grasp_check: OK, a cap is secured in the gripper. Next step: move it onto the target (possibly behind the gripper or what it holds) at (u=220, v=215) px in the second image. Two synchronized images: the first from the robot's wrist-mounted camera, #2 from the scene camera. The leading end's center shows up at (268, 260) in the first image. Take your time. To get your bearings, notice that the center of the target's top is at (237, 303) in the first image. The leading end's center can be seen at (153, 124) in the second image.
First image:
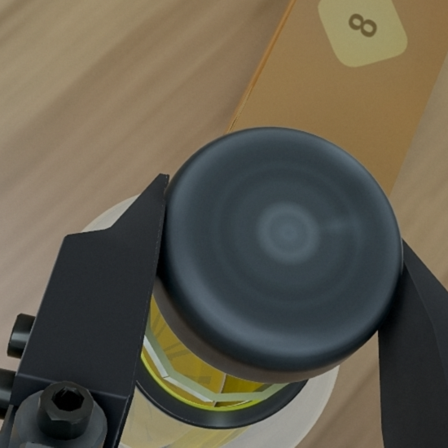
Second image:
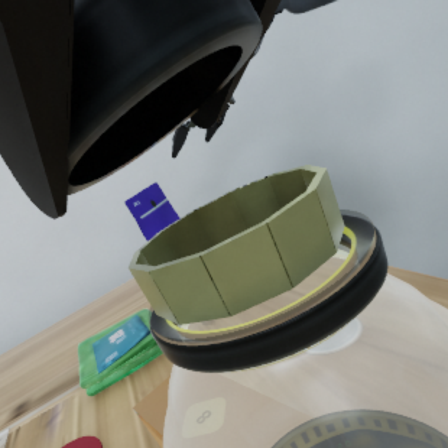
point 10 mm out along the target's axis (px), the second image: (193, 157)
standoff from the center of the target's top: 17.2 mm
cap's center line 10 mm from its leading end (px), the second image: (115, 65)
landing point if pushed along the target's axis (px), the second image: (199, 219)
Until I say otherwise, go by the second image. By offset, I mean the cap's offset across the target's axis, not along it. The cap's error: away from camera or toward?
Away from the camera.
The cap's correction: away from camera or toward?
Toward the camera.
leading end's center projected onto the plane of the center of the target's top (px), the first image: (247, 274)
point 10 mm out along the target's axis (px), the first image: (248, 297)
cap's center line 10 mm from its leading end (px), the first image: (282, 240)
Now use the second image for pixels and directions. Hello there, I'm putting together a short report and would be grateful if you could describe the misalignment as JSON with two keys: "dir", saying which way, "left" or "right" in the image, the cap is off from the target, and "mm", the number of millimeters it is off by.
{"dir": "left", "mm": 3.5}
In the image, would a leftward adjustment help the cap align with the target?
No
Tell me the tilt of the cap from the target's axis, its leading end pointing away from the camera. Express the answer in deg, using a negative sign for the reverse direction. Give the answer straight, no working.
-6
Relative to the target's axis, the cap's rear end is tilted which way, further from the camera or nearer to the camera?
further
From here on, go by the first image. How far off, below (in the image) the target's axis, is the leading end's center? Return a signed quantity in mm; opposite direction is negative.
-5.4
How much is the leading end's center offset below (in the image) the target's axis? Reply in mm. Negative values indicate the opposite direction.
-5.4
